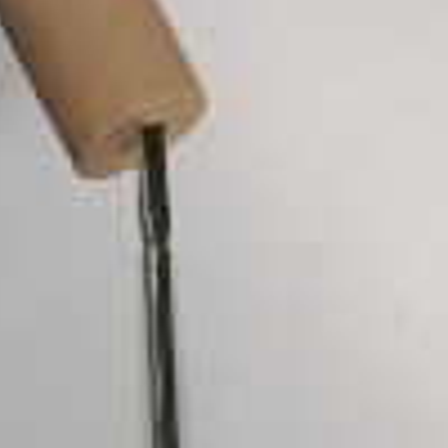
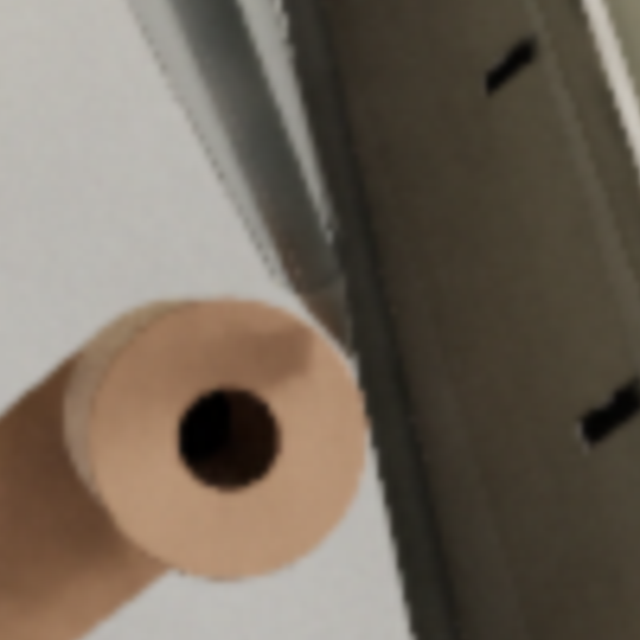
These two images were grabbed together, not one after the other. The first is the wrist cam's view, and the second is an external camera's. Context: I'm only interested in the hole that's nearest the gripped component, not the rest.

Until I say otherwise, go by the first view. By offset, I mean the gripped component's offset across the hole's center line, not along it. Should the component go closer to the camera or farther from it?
Farther

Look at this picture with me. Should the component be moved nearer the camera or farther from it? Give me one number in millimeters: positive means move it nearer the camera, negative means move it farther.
-8.6 mm

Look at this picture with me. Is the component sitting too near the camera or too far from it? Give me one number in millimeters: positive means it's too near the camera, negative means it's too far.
+8.6 mm

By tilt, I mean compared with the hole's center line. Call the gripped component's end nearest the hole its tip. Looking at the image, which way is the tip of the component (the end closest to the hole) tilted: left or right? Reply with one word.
right

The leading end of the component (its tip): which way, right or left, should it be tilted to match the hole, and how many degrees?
Left, 24°

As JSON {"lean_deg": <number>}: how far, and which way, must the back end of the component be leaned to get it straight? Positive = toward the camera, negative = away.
{"lean_deg": -6}
